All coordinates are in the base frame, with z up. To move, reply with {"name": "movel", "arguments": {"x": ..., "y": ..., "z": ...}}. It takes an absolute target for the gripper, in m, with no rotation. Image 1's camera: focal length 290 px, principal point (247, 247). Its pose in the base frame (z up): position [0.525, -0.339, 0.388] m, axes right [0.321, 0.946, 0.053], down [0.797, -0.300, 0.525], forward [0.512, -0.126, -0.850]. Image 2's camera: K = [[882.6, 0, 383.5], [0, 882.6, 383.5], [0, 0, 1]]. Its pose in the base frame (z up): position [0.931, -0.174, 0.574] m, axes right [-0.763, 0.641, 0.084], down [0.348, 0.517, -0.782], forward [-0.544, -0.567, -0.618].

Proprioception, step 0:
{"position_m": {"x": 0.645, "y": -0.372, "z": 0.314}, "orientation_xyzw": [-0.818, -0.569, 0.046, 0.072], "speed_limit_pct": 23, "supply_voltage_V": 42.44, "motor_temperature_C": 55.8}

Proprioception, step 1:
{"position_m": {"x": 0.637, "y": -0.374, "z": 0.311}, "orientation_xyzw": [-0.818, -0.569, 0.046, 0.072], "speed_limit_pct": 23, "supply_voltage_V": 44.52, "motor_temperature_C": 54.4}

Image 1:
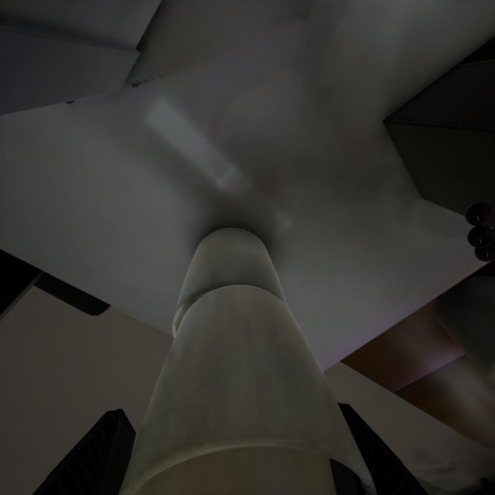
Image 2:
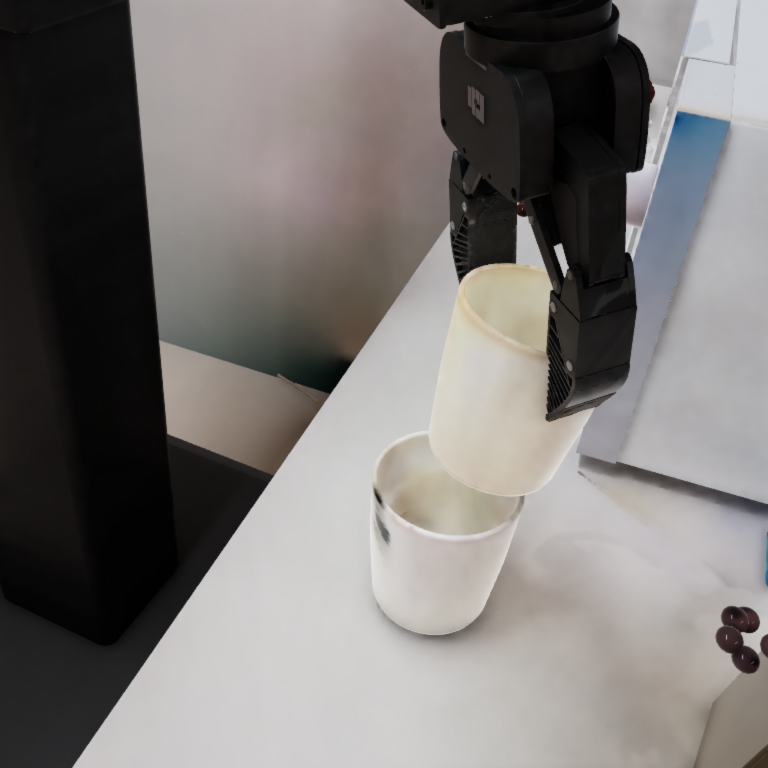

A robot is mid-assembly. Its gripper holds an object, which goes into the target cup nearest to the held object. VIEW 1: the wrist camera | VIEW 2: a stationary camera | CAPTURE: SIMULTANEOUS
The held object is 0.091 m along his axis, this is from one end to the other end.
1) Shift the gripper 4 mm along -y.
{"name": "movel", "arguments": {"x": 0.637, "y": -0.378, "z": 0.311}}

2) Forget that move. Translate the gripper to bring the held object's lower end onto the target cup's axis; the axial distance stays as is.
{"name": "movel", "arguments": {"x": 0.654, "y": -0.384, "z": 0.311}}
